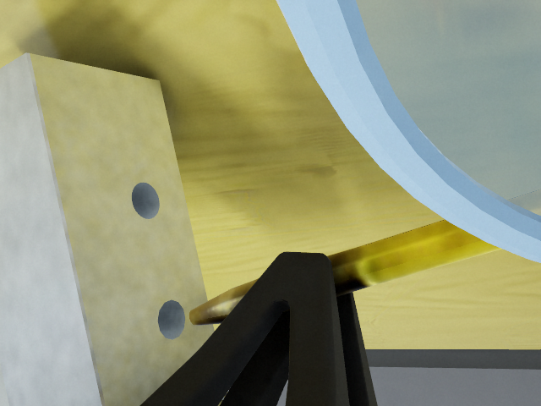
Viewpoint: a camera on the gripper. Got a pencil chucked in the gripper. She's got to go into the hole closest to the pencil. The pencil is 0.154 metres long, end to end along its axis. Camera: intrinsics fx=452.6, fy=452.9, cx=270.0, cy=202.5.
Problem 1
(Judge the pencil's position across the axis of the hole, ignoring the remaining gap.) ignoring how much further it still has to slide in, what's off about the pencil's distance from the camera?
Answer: it's too close
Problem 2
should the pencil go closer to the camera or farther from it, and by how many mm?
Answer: farther from the camera, 3.9 mm
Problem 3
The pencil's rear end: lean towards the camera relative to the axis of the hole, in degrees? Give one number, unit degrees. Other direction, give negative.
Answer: -4.3
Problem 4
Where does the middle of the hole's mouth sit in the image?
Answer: [172, 319]
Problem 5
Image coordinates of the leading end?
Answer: [194, 317]
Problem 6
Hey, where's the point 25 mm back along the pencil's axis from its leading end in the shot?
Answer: [265, 295]
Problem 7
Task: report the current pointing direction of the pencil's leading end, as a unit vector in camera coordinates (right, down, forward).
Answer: [-0.86, 0.34, 0.38]
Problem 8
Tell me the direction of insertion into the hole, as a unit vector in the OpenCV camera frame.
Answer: [-0.85, 0.20, 0.48]
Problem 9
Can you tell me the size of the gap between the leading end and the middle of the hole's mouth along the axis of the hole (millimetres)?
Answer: 12.7
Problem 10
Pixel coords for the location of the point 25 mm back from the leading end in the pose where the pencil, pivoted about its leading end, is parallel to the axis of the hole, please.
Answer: [264, 310]
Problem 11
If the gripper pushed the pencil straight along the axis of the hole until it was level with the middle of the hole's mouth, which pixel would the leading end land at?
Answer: [163, 320]
